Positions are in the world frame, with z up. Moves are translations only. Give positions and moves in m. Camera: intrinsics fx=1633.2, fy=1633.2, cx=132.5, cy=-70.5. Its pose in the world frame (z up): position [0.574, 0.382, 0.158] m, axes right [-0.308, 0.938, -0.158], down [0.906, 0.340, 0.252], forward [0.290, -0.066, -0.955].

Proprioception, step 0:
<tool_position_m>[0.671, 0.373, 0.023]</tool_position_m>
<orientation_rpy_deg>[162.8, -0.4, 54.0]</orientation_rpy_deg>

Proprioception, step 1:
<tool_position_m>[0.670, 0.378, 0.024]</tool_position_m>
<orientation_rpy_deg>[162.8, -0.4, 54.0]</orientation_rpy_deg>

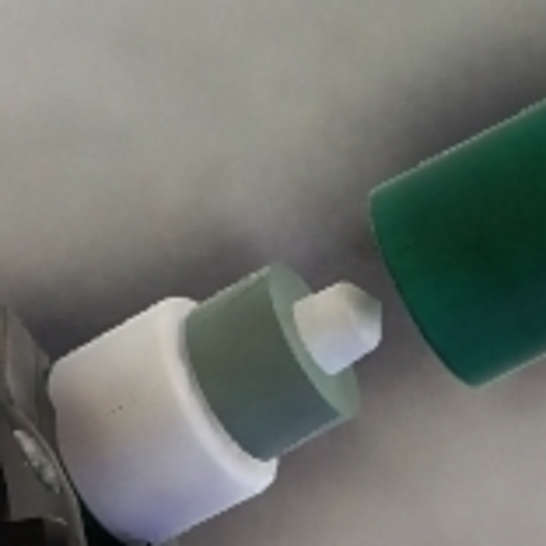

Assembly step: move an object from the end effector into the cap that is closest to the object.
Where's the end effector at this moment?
[0.670, 0.378, 0.024]
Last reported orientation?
[162.8, -0.4, 54.0]
